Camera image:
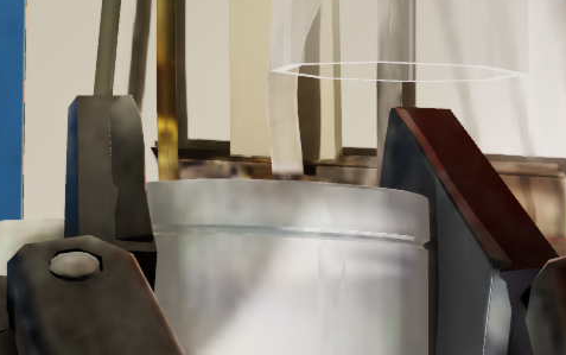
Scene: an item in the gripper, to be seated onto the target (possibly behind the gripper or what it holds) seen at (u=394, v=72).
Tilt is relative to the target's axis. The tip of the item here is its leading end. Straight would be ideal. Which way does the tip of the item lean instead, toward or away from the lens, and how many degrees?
Away from the lens, 5°
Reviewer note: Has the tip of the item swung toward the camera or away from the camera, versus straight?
The tip has swung 5° away from the camera.
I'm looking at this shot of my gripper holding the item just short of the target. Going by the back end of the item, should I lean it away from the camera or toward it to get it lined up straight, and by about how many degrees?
Away from the camera, 5°
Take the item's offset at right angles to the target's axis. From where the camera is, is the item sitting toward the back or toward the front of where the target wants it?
front
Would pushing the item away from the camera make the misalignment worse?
No
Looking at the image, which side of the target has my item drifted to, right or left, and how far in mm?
Left, 12.2 mm
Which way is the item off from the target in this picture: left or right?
left
